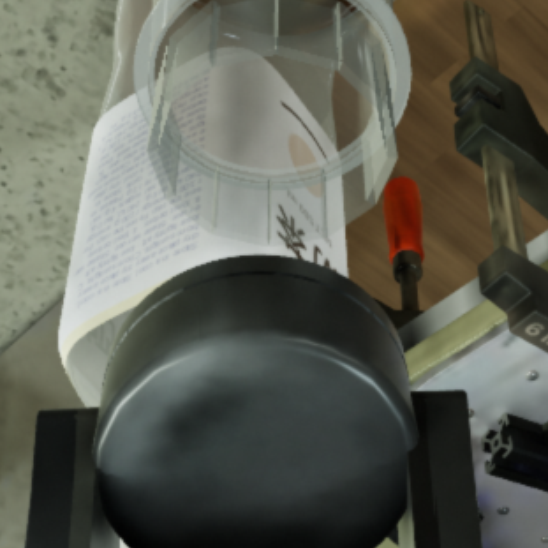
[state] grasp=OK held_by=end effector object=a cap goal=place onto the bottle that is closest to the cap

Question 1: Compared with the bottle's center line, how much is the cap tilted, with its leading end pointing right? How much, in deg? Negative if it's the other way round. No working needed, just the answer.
0
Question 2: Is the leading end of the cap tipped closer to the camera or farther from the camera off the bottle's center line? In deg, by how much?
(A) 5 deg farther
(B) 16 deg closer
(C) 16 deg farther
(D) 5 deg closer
C
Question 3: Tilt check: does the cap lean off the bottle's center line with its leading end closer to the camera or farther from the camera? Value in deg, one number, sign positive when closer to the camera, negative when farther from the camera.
-16
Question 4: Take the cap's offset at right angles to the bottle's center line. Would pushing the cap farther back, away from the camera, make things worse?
Yes
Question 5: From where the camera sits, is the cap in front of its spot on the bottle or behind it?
behind
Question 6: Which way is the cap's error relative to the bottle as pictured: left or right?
Left
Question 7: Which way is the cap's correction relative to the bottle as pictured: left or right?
Right
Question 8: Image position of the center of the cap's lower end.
(255, 386)
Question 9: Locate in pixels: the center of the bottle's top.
(272, 154)
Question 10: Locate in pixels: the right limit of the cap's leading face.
(407, 388)
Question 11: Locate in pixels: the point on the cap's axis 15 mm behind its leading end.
(254, 458)
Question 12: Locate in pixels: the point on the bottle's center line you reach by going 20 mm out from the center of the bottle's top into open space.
(271, 259)
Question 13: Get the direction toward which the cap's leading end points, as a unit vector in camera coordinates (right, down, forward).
[0.01, -0.52, 0.85]
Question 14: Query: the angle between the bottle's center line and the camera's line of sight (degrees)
38 deg
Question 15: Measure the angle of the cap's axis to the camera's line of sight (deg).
34 deg
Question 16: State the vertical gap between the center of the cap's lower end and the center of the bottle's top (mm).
25.8 mm
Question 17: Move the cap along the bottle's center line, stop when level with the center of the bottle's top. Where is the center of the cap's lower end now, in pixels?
(258, 248)
